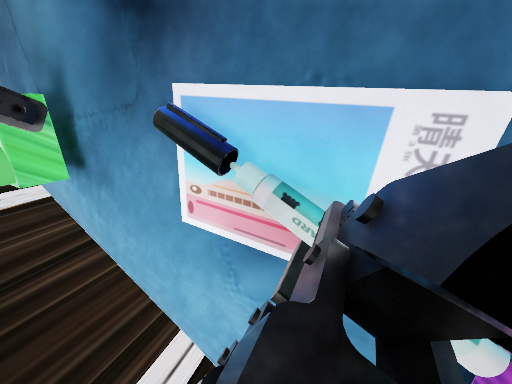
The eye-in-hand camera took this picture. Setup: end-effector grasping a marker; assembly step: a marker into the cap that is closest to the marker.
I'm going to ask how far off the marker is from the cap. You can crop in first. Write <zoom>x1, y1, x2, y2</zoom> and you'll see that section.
<zoom>180, 140, 290, 250</zoom>
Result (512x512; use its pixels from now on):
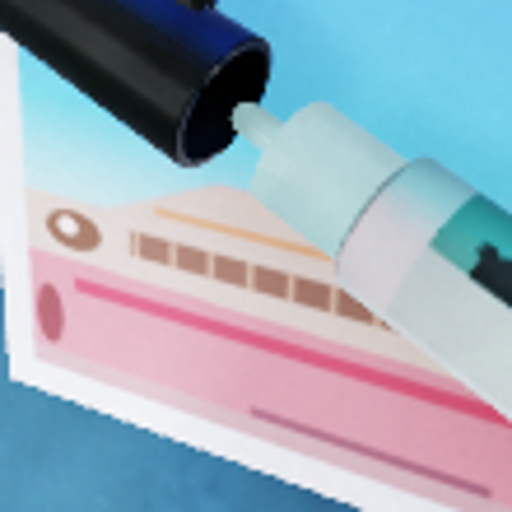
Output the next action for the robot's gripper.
Tilt the marker's back end 2° toward the top of the picture and 2° away from the viewer, pivoting on its leading end. Then push it straight in.
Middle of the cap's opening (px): (226,105)
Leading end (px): (236,109)
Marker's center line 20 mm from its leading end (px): (382,219)
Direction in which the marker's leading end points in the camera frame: [-0.77, -0.59, 0.25]
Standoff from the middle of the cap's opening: 1.1 mm
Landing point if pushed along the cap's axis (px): (228,104)
